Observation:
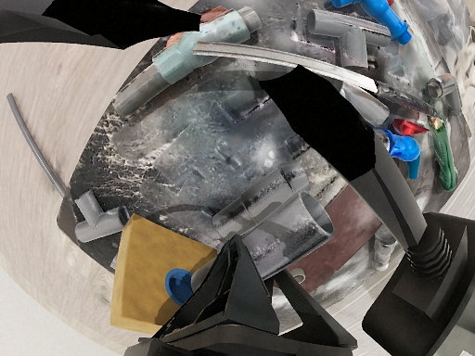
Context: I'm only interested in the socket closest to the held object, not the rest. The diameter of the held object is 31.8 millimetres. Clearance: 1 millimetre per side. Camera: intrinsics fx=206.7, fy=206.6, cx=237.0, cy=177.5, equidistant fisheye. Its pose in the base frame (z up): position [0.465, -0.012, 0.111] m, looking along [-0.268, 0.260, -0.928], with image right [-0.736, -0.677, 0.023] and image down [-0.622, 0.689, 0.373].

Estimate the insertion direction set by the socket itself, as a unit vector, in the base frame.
[0.00, 1.00, 0.00]
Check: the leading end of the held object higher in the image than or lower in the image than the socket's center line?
Lower
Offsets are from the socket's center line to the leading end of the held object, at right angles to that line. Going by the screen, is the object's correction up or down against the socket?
The correction is up on the screen.
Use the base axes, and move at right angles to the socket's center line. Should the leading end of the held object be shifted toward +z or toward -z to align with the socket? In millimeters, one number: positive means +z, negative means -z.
-5.8
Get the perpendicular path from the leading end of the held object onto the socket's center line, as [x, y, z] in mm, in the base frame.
[7.7, 0.0, -5.8]
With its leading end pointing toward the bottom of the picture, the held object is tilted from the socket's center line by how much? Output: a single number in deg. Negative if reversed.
-3
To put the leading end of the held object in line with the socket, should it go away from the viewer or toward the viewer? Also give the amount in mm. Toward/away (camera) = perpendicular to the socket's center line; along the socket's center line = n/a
Away, 0.5 mm
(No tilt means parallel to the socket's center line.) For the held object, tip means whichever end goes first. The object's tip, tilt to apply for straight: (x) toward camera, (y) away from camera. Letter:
x
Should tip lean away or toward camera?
toward
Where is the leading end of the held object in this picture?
(208, 286)
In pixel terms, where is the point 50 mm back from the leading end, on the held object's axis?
(248, 261)
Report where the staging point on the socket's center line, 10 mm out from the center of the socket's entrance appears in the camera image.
(191, 283)
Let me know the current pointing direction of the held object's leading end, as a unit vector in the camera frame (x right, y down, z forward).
[-0.62, 0.65, 0.44]
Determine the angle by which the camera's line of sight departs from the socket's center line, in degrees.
44°
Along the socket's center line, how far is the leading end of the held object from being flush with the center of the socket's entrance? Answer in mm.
23.5 mm
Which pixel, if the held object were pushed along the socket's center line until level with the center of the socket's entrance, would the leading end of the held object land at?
(191, 297)
